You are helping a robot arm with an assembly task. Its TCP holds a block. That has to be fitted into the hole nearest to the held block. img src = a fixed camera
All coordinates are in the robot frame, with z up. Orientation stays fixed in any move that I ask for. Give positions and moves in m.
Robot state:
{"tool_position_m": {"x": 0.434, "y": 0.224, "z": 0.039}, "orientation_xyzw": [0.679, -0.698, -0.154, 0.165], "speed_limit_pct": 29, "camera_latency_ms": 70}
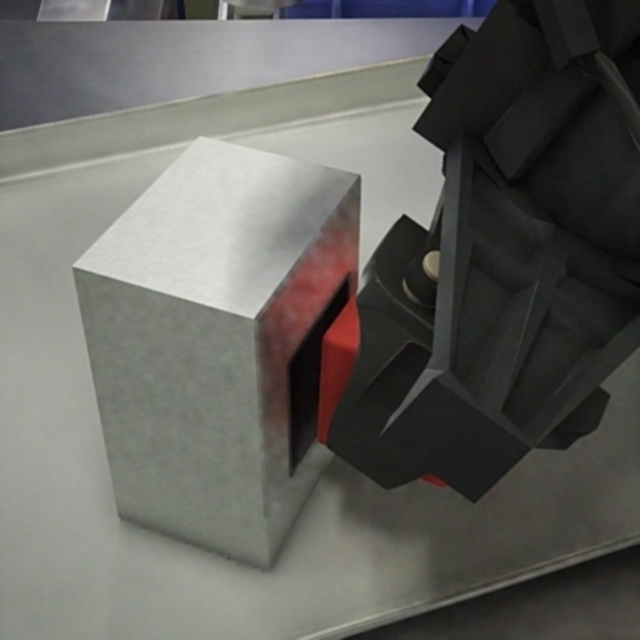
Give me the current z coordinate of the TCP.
0.039
